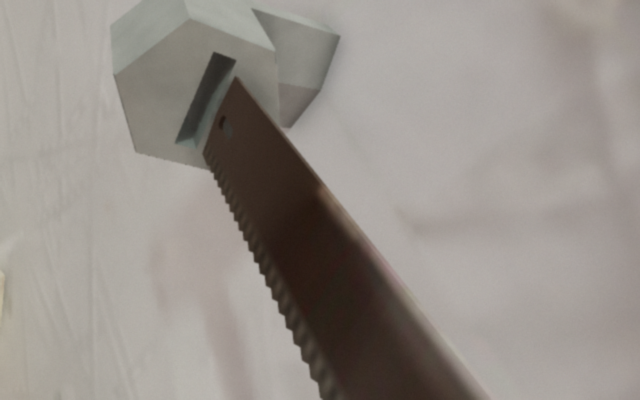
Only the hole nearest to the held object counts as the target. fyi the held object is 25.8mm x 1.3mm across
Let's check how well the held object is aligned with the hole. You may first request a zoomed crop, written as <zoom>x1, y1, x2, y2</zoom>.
<zoom>50, 0, 430, 380</zoom>
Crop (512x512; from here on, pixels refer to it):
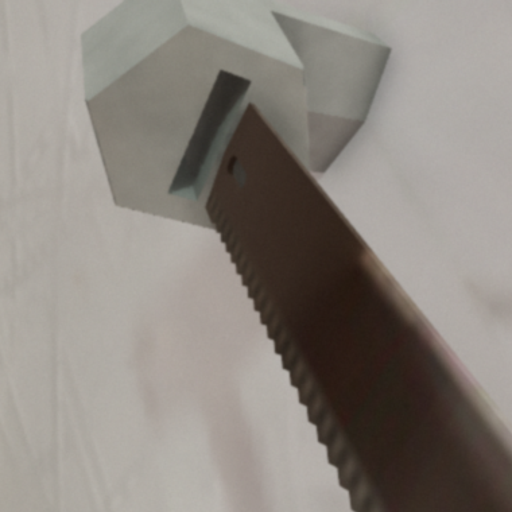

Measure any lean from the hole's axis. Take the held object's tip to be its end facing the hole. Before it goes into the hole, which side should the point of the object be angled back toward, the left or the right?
It should be angled back toward the right.

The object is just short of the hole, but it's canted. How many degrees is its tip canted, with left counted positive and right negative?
+5.8°

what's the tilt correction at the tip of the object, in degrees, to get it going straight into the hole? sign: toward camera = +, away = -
+5.5°

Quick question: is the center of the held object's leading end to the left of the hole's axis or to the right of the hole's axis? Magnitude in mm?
Right, 2.9 mm

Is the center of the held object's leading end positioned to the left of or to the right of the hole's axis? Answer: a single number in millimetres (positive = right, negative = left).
2.9

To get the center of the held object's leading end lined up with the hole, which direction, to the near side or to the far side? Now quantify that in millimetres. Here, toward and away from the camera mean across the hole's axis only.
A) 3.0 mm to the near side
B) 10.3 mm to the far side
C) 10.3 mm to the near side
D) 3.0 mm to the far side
A

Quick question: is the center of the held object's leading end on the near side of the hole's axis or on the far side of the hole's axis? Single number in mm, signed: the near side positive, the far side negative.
-3.0
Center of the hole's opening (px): x=208, y=139
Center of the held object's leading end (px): x=227, y=153
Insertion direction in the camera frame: [-0.31, -0.62, 0.72]
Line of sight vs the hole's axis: 29.8°
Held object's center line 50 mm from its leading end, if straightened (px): x=278, y=303
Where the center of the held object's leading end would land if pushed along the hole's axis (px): x=224, y=146
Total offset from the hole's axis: 4.2 mm
